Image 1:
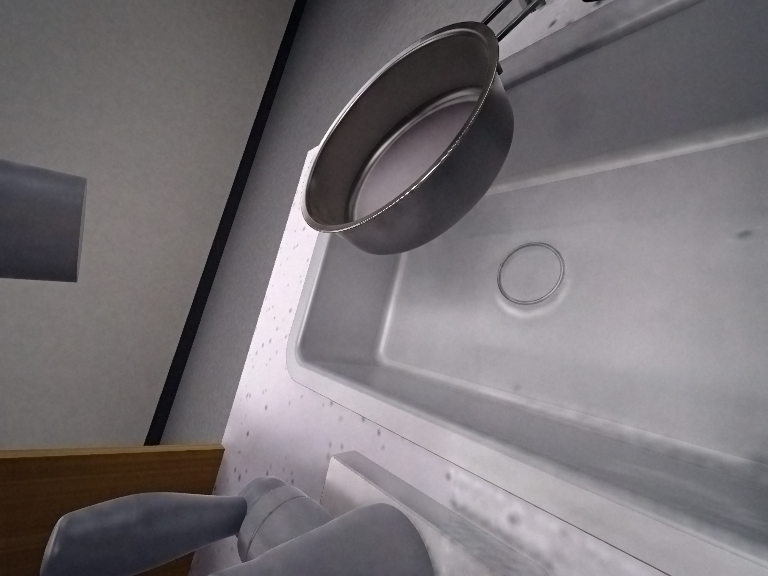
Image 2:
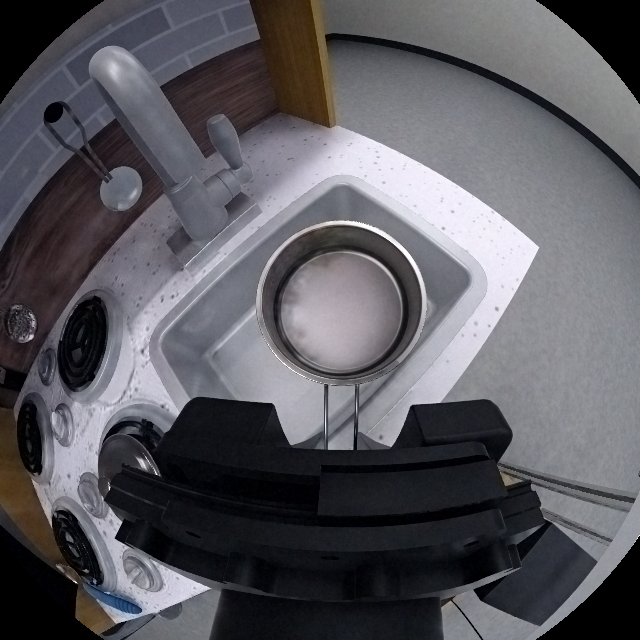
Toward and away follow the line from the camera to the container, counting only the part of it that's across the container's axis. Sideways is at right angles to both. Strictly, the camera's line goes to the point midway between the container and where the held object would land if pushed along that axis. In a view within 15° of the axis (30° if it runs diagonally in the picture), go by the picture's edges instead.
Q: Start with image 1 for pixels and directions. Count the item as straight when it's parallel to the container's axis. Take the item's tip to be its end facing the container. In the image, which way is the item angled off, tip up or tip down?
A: Tip down
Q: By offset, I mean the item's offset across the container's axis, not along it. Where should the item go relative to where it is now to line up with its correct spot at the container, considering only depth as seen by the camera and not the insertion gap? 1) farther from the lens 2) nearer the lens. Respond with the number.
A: 2
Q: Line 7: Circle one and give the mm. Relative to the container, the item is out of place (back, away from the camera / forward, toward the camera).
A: Back, away from the camera, 25.9 mm
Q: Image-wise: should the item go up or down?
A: Down
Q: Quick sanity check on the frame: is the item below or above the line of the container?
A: Above
